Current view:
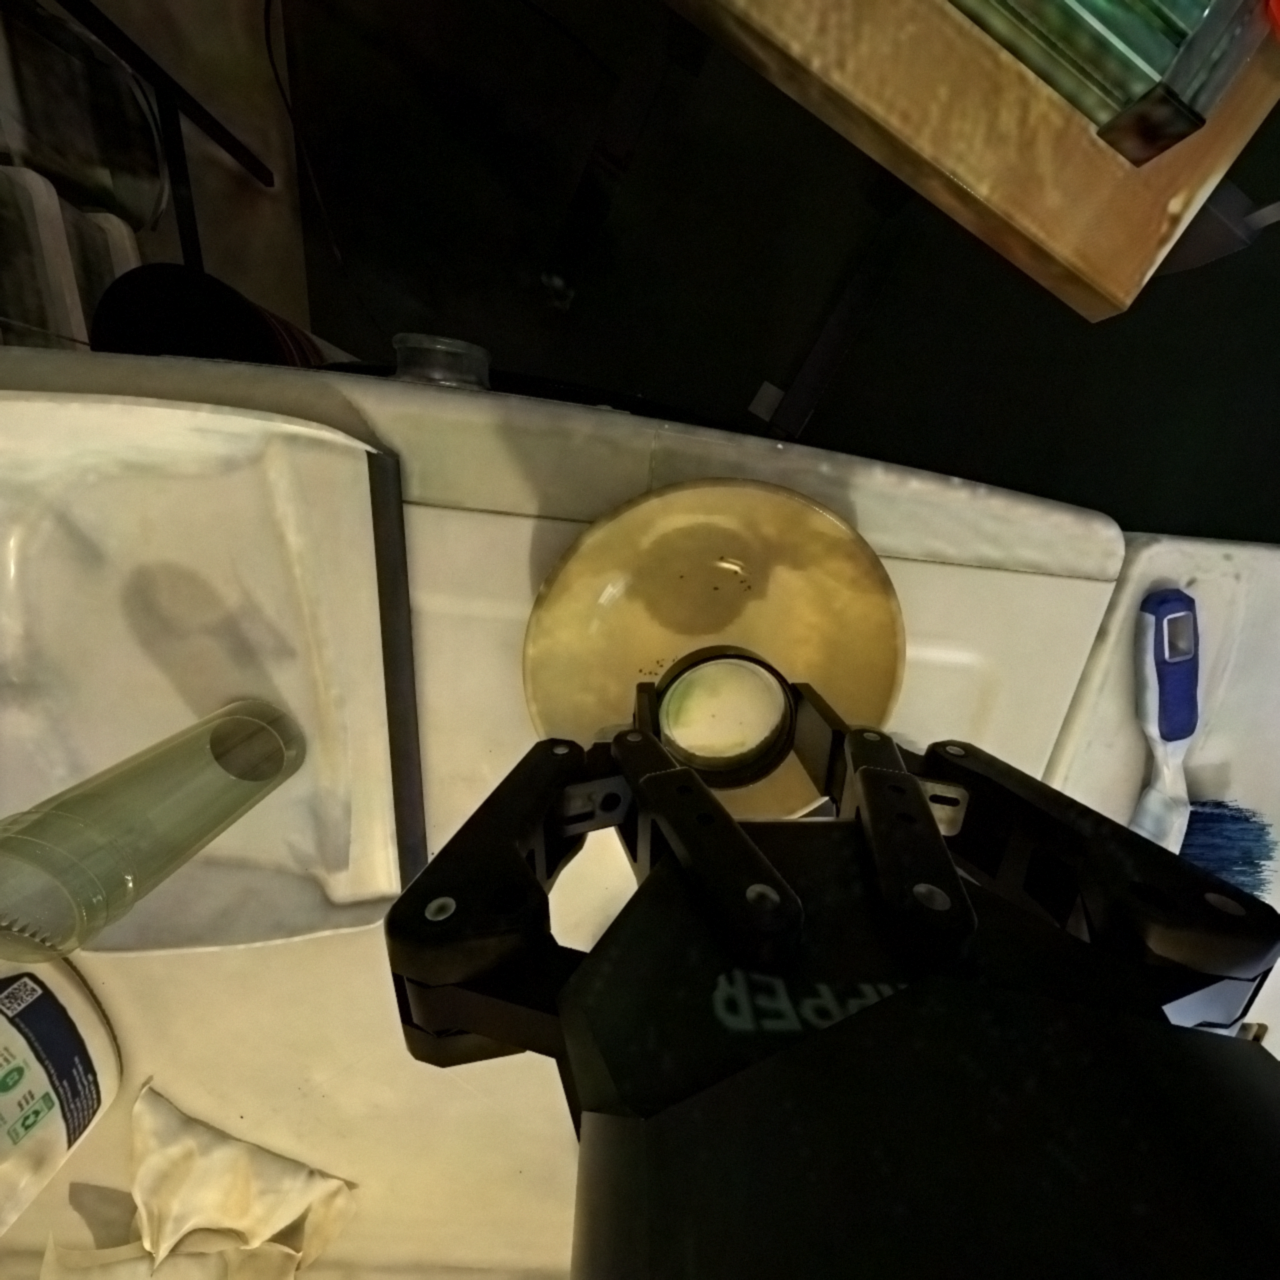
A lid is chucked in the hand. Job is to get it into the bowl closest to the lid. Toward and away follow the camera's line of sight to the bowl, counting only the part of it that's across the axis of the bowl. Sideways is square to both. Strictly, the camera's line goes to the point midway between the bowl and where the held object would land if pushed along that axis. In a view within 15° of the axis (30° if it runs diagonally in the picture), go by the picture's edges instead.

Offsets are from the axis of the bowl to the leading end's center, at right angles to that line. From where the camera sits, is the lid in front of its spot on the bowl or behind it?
behind
